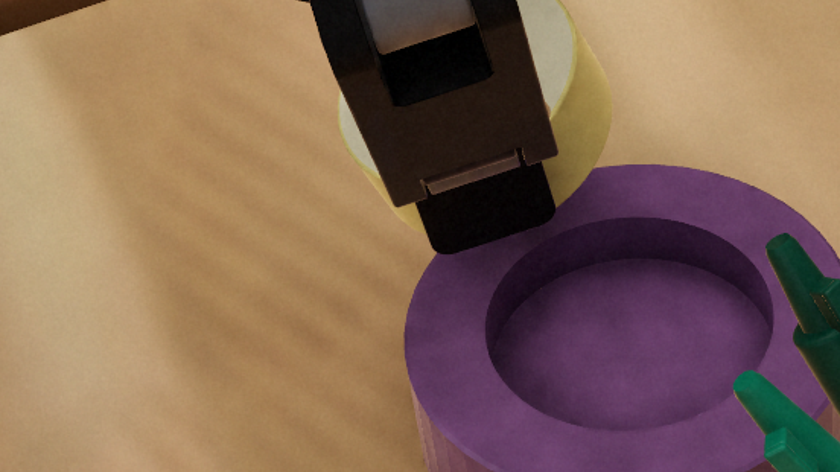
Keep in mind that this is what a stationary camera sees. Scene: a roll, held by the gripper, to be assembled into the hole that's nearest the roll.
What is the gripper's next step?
Swing the roll's back end 17° right and 8° farther from the camera, pivoting on its leading end. Move the roll 20 mm right and 29 mm closer to the camera. Then push it straight in.
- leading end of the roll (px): [494, 135]
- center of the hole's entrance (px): [628, 320]
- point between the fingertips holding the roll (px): [464, 126]
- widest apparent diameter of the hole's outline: 289 px
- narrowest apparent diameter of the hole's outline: 212 px
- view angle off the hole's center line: 43°
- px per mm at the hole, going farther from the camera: 4.2
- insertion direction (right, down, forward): [0.08, 0.68, 0.73]
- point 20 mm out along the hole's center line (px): [621, 240]
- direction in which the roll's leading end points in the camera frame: [0.36, 0.51, 0.78]
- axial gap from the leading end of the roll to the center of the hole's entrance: 21 mm
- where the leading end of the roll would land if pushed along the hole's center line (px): [506, 218]
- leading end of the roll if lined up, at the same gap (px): [621, 237]
